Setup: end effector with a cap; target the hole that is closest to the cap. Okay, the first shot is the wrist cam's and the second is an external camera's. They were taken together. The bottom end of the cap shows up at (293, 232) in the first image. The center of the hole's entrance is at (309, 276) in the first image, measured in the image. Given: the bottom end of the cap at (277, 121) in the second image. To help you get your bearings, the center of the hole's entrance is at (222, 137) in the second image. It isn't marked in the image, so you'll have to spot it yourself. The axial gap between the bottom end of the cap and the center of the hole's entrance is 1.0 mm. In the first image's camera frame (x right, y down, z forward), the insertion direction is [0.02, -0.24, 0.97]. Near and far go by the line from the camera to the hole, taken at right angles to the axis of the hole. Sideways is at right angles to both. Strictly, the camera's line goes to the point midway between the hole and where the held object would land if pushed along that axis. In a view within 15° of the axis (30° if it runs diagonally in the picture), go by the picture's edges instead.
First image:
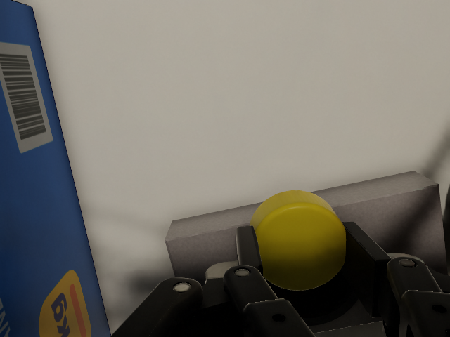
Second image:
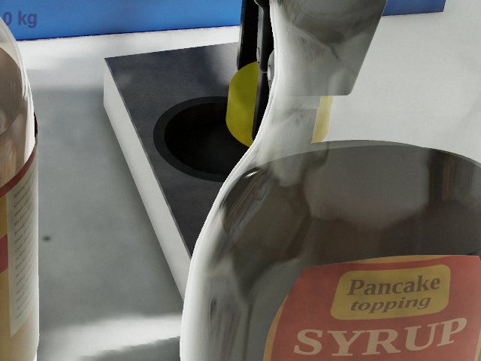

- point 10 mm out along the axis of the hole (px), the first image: (313, 288)
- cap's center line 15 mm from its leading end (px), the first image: (298, 248)
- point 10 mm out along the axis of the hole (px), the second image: (224, 116)
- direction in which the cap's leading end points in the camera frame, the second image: [-0.05, 0.76, 0.64]
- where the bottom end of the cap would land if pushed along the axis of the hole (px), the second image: (277, 124)
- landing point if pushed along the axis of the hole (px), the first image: (293, 231)
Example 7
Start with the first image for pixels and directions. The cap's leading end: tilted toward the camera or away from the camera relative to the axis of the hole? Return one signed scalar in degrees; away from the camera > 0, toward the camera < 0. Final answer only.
-1.4
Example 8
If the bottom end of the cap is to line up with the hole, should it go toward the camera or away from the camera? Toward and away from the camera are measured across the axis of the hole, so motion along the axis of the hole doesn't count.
away
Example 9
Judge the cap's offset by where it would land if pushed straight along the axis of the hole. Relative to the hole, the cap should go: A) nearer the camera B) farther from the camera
B
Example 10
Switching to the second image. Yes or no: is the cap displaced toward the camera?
No
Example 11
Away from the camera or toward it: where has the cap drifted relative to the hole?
Away from it
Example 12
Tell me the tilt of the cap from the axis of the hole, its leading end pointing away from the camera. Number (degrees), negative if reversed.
0.0
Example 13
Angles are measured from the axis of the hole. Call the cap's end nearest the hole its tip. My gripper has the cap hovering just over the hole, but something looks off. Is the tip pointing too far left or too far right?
Too far right.
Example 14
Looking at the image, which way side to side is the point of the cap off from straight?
Right
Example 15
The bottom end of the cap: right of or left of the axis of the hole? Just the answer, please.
right
